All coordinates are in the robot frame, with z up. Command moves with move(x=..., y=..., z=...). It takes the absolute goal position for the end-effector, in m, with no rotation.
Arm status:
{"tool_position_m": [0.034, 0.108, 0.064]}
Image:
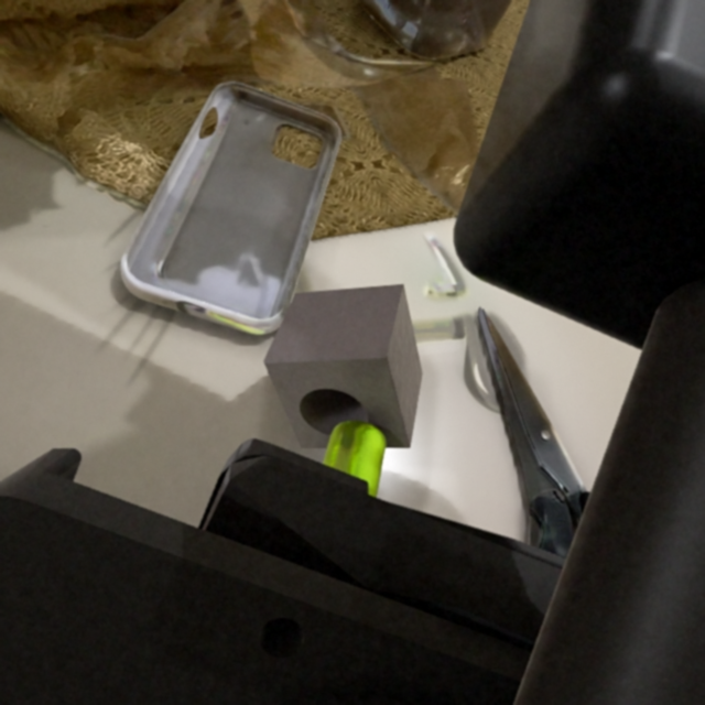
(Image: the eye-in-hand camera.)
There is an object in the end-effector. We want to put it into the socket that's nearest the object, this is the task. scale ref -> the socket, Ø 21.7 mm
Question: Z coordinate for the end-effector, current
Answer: 0.064
